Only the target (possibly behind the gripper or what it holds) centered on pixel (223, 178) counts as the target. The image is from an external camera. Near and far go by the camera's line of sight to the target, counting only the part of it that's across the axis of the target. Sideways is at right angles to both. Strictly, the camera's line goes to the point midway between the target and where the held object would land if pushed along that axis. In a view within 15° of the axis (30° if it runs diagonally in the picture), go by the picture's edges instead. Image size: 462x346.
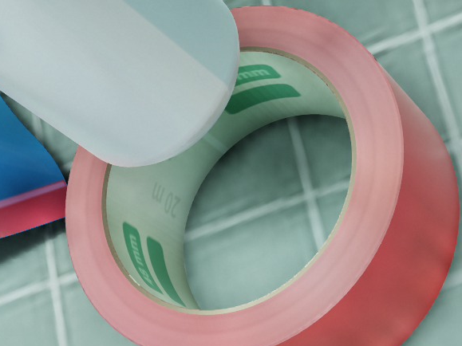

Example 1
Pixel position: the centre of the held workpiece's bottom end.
(174, 91)
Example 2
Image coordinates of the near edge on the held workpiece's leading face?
(218, 124)
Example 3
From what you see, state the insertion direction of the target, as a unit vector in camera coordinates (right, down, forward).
[0.50, 0.26, 0.83]
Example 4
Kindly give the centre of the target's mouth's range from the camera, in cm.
38.8 cm
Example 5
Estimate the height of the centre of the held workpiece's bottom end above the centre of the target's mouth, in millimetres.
19.9 mm
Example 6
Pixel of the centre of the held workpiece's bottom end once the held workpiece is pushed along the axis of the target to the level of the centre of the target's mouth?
(208, 119)
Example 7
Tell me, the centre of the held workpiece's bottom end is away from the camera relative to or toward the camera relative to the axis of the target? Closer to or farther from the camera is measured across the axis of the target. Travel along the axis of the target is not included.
away
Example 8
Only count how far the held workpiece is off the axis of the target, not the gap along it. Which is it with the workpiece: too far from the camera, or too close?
Too far from the camera, 15.6 mm.
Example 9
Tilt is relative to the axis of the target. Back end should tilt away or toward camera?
toward
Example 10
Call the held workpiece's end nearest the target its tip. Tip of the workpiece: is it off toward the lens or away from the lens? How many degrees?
Toward the lens, 14.3°
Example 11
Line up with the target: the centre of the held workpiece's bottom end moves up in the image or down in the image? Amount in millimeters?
down, 10.2 mm
